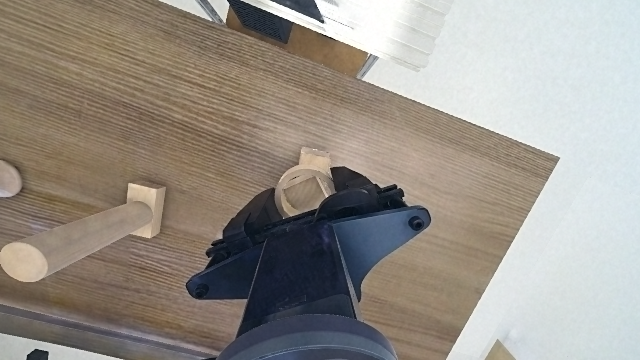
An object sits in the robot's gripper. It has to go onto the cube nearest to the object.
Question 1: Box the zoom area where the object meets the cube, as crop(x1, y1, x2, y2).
crop(250, 120, 380, 250)
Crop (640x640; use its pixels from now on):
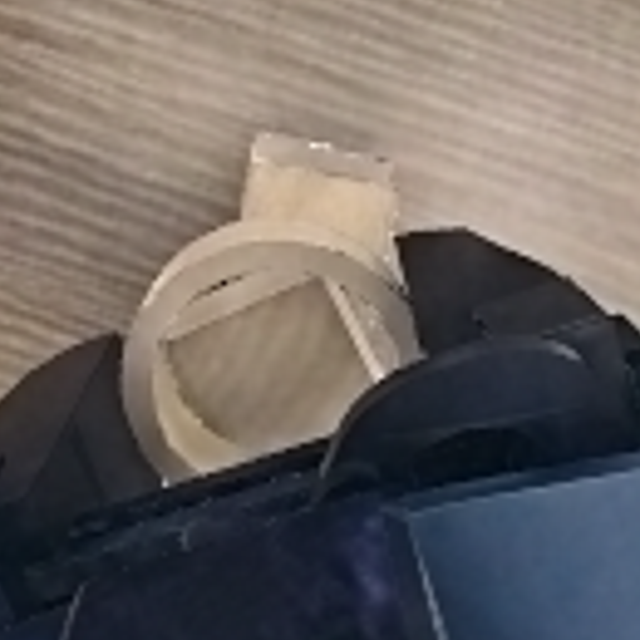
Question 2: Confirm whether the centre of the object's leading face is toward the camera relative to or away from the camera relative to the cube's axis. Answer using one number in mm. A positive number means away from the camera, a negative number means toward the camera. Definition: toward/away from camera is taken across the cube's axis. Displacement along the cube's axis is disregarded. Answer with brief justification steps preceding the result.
Leading end at (278, 351), cube at (278, 384)
Gap along the axis ≈ 12.2 mm
Pushed straight on, it lands at (281, 332)
Its miss has a component of 52.5 px toward the camera
Scale that way ≈ 5.96 px/mm
Offset = 52.5 / 5.96 = 8.8 mm
=> -8.8
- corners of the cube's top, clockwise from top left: (156, 345), (324, 268), (397, 423), (235, 496)
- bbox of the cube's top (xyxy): [156, 268, 397, 496]
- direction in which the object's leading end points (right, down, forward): [-0.06, -0.28, 0.96]
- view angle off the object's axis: 19°
